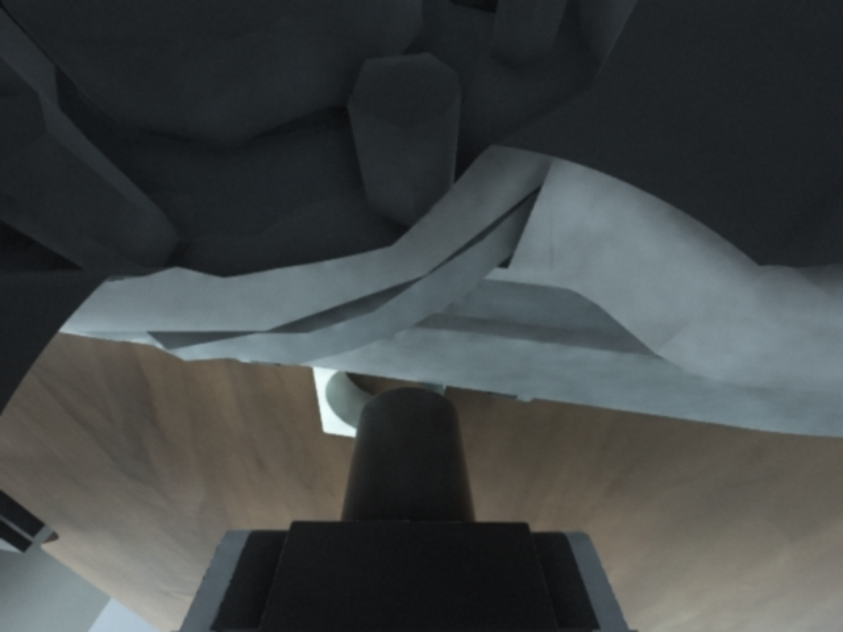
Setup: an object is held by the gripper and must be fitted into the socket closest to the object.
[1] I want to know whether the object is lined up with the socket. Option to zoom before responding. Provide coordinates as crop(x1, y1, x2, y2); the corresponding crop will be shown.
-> crop(210, 232, 610, 632)
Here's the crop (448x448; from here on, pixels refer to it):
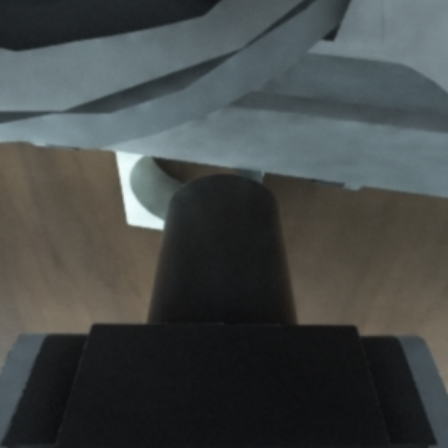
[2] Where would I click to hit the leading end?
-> [223, 216]
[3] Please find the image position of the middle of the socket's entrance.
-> [189, 192]
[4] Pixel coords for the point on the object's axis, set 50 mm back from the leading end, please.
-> [221, 402]
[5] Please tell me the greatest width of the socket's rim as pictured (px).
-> 121 px
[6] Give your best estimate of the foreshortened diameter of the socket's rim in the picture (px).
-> 78 px
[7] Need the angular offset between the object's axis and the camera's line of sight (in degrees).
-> 47°
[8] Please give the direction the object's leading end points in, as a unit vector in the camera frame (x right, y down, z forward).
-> [-0.02, -0.49, 0.87]
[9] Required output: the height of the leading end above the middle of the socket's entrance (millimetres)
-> 9 mm
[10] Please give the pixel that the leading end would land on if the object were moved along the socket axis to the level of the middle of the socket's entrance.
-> [228, 194]
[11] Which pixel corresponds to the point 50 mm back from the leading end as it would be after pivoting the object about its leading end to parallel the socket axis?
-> [186, 411]
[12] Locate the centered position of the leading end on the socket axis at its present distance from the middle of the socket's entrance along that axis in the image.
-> [182, 214]
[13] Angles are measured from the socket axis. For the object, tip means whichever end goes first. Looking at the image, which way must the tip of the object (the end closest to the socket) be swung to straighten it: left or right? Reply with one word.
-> right
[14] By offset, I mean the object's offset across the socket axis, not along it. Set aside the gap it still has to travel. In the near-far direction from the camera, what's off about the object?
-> It's too near the camera.
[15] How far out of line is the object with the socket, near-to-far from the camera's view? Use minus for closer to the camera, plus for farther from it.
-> -4 mm
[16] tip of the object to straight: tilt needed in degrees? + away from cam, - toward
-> -9°
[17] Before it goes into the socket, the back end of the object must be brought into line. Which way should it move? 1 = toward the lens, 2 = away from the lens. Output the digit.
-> 2
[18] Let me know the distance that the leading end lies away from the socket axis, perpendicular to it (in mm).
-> 13 mm
